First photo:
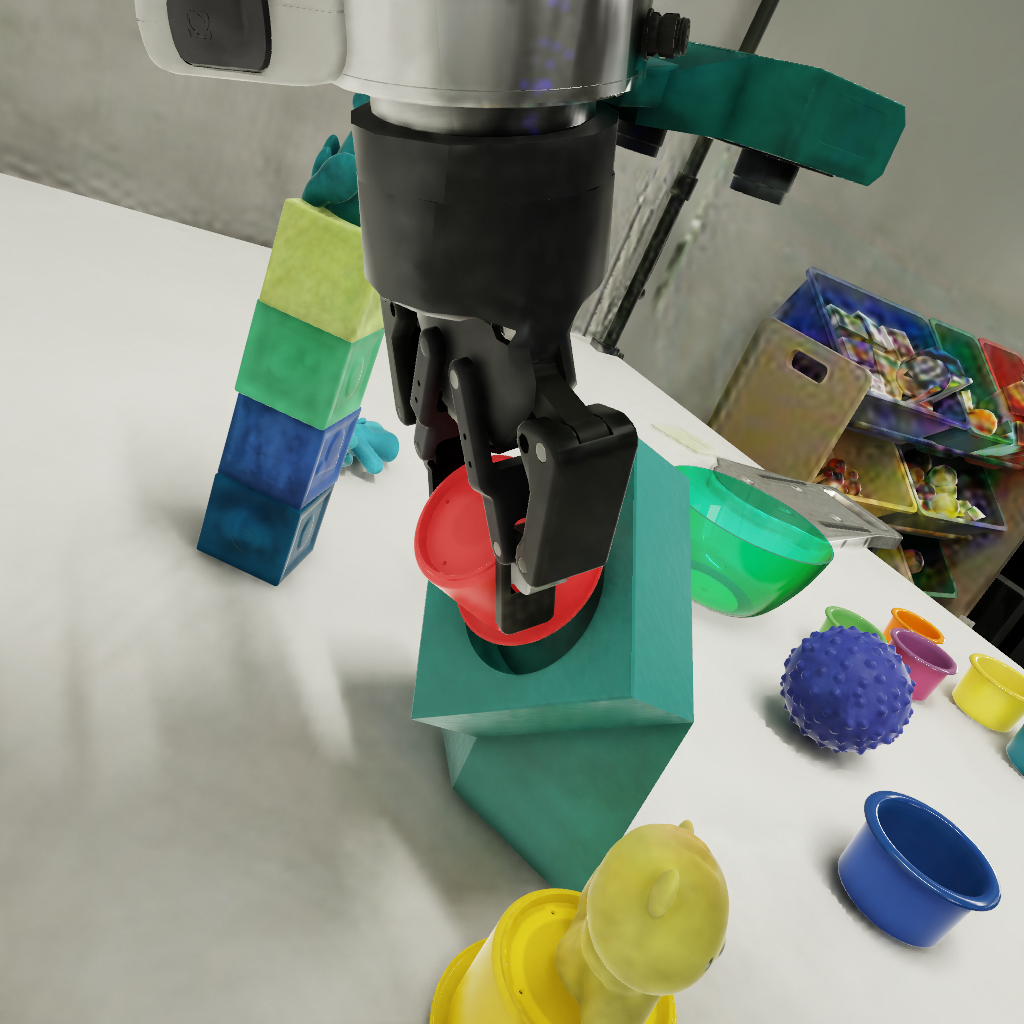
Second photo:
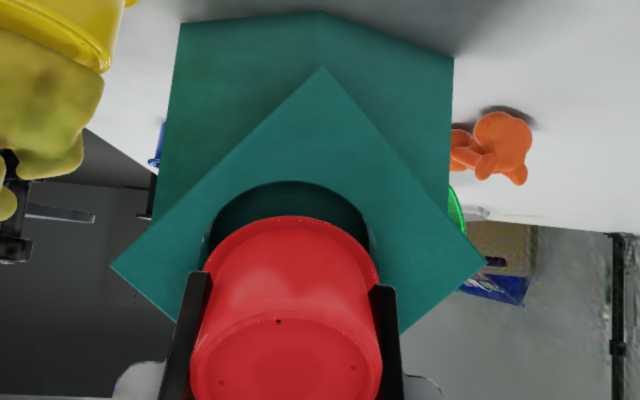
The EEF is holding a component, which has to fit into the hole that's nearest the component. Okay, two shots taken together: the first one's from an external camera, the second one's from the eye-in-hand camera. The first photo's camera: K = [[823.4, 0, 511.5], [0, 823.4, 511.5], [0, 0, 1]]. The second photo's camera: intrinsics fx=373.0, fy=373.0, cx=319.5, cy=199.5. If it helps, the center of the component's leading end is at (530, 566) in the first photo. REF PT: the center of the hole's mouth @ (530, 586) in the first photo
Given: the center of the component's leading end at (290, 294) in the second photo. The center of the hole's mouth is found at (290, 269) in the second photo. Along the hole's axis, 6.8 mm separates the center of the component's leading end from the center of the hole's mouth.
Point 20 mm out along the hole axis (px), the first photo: (499, 571)
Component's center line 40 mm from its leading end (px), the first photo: (476, 520)
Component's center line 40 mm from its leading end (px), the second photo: (287, 375)
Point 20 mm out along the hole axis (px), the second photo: (290, 292)
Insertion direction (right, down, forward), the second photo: [-0.08, -0.23, 0.97]
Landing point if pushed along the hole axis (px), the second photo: (290, 286)
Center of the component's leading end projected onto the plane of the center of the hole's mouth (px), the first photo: (540, 571)
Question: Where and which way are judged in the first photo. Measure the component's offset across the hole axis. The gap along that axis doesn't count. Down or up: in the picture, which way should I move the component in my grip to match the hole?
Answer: down
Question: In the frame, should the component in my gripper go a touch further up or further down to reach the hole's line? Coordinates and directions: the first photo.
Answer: down
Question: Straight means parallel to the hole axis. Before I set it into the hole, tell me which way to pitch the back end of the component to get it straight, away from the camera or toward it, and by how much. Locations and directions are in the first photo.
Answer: Away from the camera by 3°
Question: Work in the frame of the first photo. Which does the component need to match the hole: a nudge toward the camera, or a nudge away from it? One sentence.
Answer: It needs a nudge away from the camera.
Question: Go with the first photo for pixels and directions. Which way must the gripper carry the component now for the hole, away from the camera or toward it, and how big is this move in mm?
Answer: Away from the camera, 1.5 mm.
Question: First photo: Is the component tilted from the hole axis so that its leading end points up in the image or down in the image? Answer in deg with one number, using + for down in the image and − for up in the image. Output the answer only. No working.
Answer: 8
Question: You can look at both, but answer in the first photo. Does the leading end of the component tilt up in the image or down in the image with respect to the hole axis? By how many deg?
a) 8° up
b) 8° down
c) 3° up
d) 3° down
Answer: b
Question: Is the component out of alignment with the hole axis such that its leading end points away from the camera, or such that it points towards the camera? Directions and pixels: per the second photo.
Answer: Towards
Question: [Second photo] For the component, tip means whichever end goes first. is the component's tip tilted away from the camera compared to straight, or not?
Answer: no
